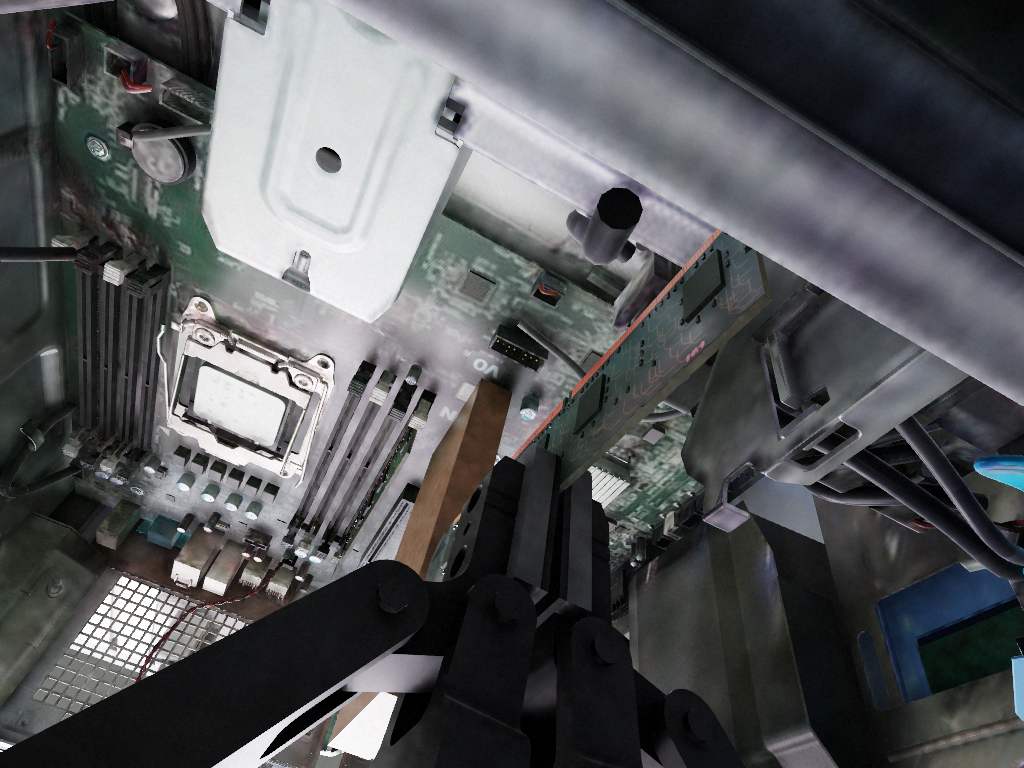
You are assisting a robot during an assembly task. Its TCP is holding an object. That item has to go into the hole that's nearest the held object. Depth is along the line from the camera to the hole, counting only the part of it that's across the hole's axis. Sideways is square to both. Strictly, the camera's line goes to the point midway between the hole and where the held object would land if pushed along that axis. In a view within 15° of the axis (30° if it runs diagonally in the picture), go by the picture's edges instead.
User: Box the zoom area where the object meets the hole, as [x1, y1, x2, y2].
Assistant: [340, 290, 730, 680]
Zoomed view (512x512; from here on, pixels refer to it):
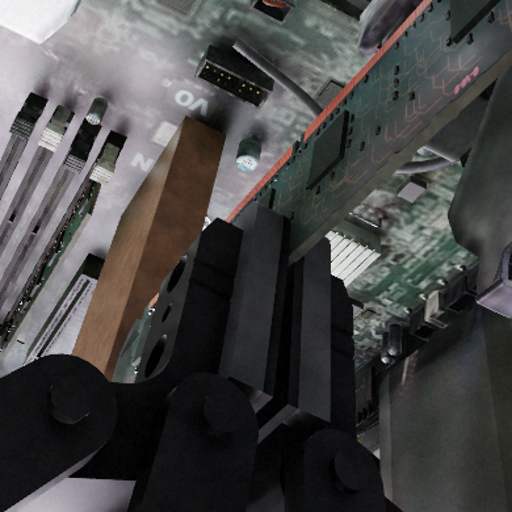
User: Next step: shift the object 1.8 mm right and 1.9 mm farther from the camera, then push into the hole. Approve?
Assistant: No. Swing the object's rear end 2 degrees left, pivoting on its leading end. Then make that move, and push it straight in.
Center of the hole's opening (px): (121, 386)
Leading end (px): (130, 363)
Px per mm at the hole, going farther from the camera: 3.7
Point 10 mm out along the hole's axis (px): (137, 368)
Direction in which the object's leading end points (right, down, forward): [-0.46, 0.59, 0.66]
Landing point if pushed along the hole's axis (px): (111, 386)
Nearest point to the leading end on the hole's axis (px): (141, 363)
